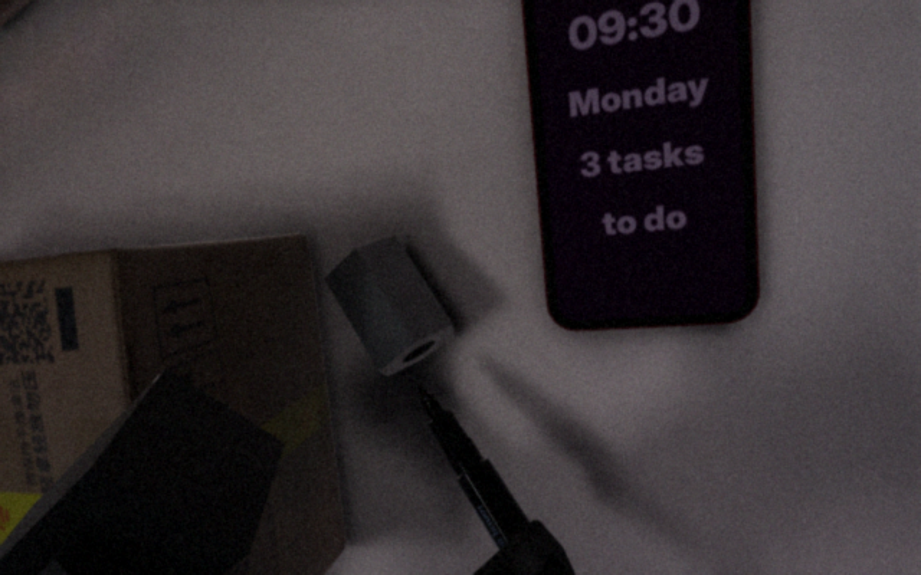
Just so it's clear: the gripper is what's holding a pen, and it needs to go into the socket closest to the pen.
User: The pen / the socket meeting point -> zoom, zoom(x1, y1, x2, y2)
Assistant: zoom(360, 280, 550, 470)
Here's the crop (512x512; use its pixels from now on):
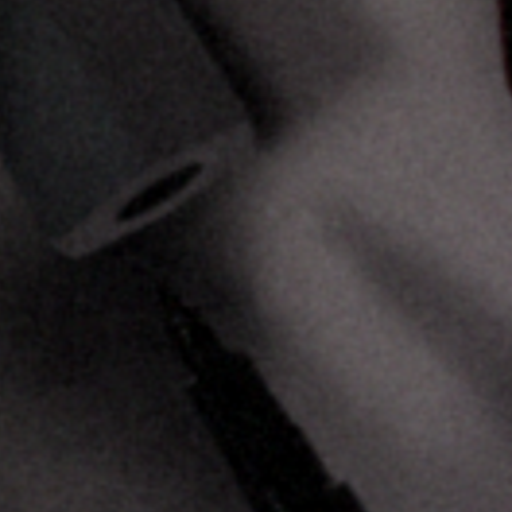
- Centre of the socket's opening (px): (159, 192)
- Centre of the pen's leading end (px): (158, 282)
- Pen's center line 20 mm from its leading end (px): (235, 402)
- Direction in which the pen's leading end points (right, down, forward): [-0.55, -0.76, 0.34]
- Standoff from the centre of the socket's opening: 10 mm
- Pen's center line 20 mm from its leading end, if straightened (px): (233, 405)
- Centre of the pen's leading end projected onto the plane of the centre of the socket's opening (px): (122, 223)
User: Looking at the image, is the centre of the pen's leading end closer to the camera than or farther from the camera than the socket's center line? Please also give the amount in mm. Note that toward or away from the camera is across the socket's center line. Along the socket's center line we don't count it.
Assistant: Unclear from this view: probably between 2 mm closer and 9 mm farther. I'd look again from closer, or from another side.
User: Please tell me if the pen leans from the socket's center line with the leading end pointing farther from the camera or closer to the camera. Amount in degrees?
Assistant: 5° farther
